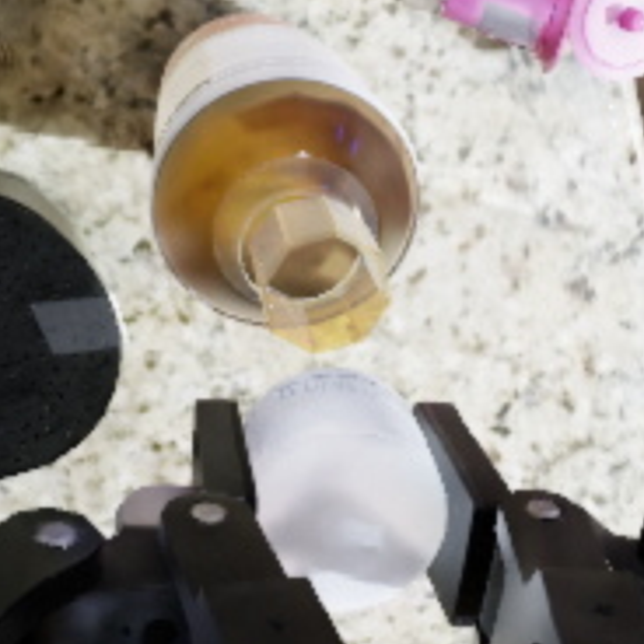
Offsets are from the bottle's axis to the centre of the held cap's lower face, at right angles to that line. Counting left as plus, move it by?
-8 mm
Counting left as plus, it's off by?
8 mm
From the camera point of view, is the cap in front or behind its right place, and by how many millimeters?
Behind, 12 mm
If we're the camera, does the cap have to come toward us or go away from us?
toward us
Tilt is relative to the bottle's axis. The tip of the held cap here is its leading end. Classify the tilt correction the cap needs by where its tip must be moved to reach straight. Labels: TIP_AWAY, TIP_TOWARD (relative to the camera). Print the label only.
TIP_TOWARD
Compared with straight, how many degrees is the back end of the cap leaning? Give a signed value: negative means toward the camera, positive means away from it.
-6.0°
